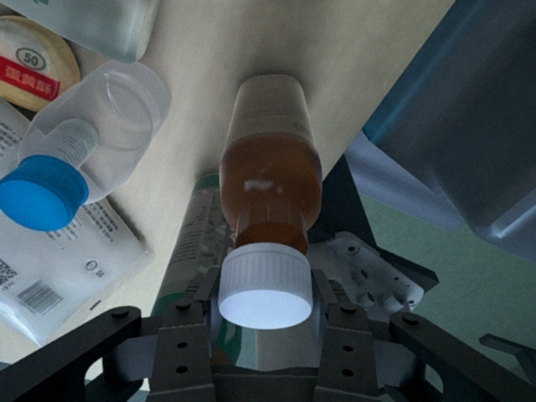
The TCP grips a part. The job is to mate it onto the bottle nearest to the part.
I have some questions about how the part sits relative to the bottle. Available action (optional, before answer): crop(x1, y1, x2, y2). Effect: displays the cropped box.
crop(170, 170, 330, 330)
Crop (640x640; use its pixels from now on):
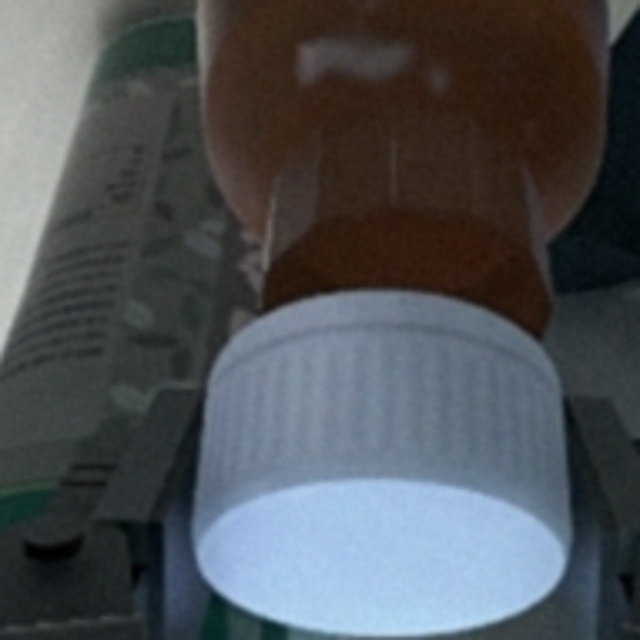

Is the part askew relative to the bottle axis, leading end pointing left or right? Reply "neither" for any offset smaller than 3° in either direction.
neither

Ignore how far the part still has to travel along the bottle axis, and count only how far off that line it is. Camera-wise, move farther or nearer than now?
Nearer

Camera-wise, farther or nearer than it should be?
Farther

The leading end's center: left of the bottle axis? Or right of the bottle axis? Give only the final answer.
left

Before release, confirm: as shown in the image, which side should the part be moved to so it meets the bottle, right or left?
Right

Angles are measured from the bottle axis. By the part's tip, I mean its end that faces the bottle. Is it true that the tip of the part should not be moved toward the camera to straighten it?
Yes

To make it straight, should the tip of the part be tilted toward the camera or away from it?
The tip should be tilted 10° away from the camera.
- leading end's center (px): [384, 385]
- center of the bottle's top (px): [404, 313]
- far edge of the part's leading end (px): [385, 468]
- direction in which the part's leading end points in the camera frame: [0.01, -0.74, 0.67]
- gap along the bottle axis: 5.7 mm
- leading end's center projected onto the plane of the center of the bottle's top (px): [385, 347]
